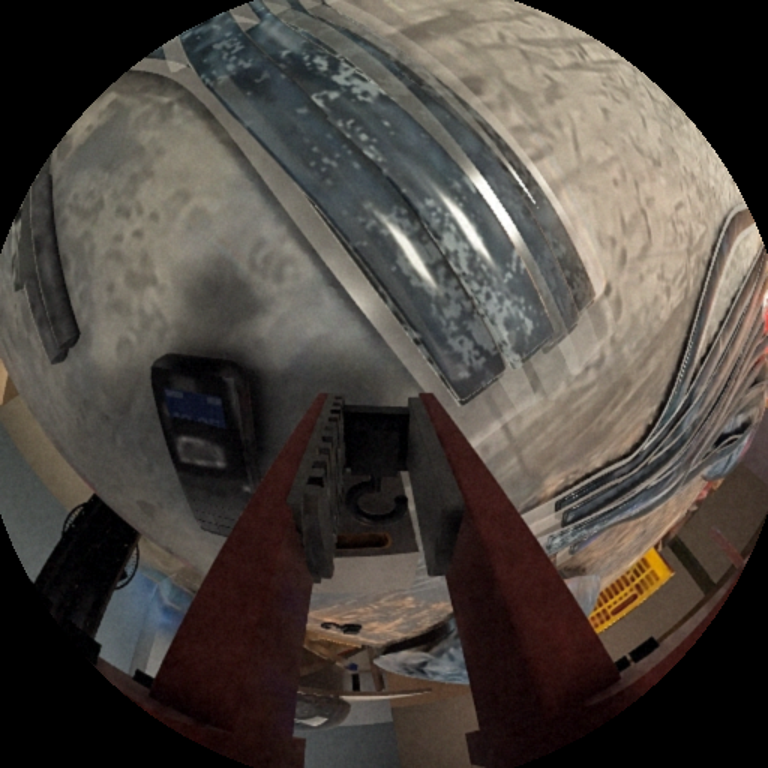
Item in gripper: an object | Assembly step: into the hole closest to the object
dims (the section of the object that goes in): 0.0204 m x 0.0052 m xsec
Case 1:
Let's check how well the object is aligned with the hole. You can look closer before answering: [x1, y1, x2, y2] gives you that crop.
[260, 340, 520, 600]
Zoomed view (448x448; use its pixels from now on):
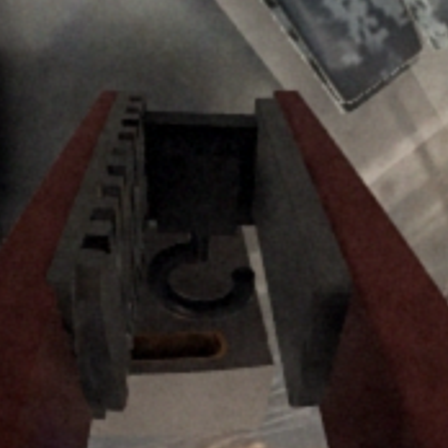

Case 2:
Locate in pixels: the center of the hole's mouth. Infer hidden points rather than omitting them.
[172, 346]

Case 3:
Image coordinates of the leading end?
[200, 317]

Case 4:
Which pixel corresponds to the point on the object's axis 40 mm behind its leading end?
[199, 141]

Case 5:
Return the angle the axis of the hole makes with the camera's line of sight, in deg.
35°

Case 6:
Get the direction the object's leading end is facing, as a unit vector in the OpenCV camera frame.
[-0.01, 0.93, 0.37]

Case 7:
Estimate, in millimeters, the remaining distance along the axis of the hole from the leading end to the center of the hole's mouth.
16.5 mm

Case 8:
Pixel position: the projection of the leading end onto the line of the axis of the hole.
[168, 301]

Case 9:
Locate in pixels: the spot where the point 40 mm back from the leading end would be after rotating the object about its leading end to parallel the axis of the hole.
[200, 145]

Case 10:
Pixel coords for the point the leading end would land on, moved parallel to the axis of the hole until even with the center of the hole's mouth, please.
[201, 362]

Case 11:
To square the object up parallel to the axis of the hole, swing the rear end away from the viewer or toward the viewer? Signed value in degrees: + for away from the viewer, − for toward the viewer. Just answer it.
-2

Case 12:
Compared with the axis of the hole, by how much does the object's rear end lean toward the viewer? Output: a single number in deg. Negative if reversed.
-2

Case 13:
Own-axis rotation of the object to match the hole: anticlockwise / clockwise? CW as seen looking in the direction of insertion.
Anticlockwise

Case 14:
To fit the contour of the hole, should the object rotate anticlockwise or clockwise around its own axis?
Anticlockwise

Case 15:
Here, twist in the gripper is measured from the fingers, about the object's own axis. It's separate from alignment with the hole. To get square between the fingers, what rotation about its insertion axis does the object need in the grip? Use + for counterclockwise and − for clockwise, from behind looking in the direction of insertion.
6°

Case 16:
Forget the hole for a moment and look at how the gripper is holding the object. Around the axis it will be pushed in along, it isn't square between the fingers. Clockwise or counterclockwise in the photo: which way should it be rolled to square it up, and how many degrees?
counterclockwise, 6 degrees

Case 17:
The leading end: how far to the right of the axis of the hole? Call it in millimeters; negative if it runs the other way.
6.2

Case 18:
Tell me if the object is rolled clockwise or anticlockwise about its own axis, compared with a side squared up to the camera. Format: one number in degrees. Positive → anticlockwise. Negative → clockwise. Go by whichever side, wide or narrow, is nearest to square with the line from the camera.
-5

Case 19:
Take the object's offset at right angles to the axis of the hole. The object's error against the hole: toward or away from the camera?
Toward

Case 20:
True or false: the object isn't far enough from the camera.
True
